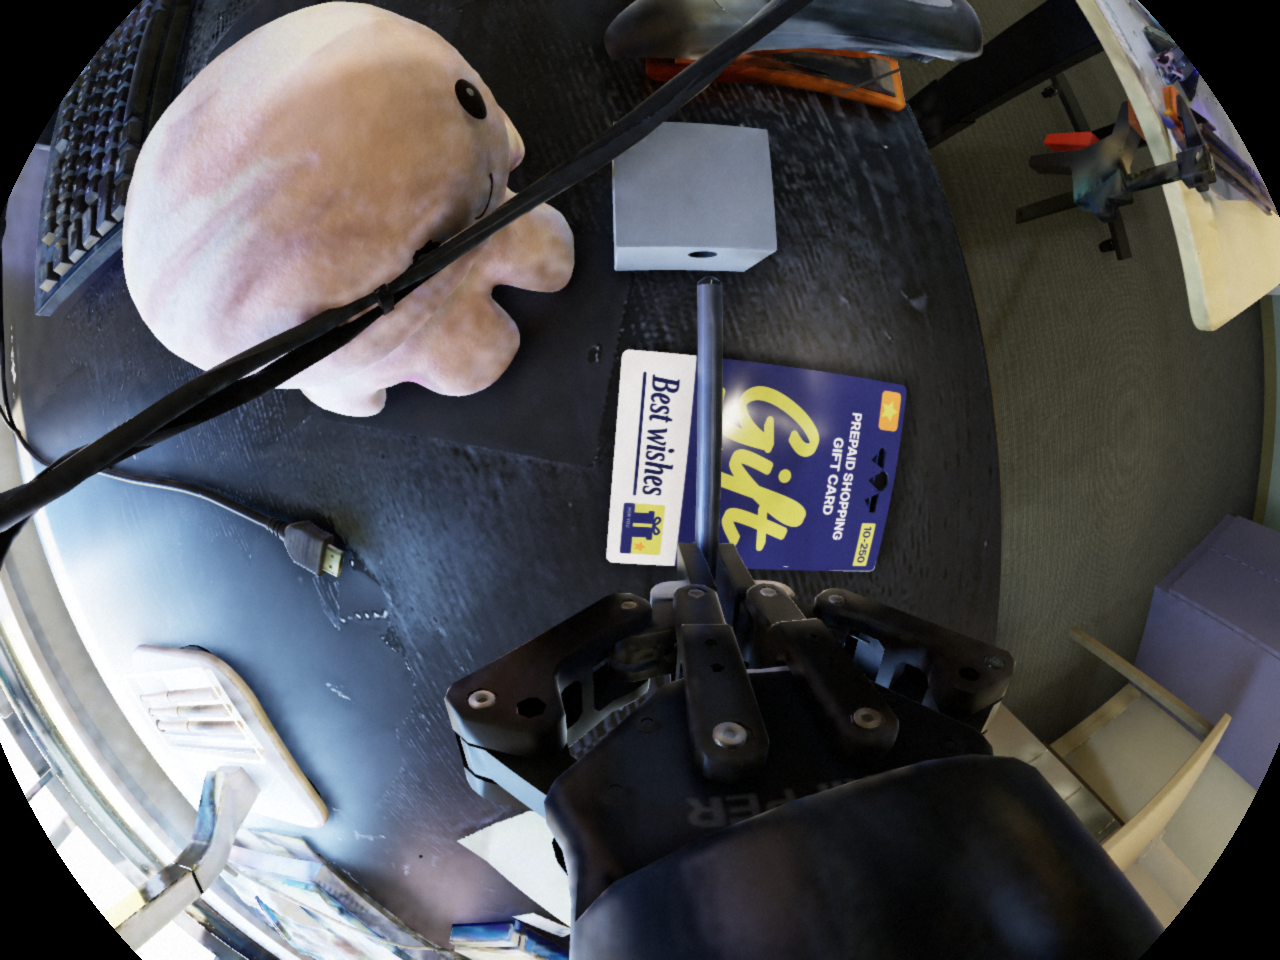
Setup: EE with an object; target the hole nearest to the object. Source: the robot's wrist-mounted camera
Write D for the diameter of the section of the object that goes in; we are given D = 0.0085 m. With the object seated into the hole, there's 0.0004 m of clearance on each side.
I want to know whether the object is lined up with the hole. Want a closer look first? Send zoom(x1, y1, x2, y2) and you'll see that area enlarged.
zoom(640, 210, 770, 340)
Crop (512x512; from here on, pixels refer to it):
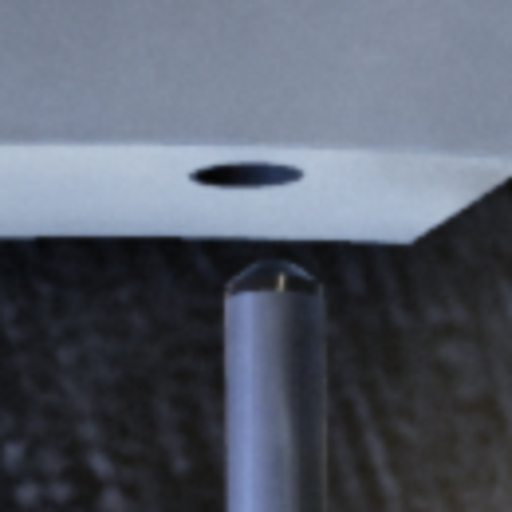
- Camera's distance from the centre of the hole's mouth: 17.6 cm

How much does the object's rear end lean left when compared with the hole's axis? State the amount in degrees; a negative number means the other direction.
1

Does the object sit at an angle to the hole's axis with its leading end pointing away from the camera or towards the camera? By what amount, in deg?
5 degrees away
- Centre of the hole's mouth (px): (246, 175)
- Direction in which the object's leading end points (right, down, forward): [0.00, -0.99, -0.16]

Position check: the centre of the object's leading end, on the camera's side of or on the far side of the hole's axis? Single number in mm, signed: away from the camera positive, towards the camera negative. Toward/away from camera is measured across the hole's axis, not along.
-8.0
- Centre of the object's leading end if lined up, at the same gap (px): (250, 277)
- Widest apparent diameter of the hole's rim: 102 px
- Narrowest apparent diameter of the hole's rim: 22 px
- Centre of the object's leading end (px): (273, 261)
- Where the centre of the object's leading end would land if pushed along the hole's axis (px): (269, 155)

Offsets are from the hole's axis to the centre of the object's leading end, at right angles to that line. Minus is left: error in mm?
2.1 mm

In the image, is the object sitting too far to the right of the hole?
Yes
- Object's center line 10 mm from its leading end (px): (275, 372)
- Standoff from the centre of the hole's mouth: 9.6 mm
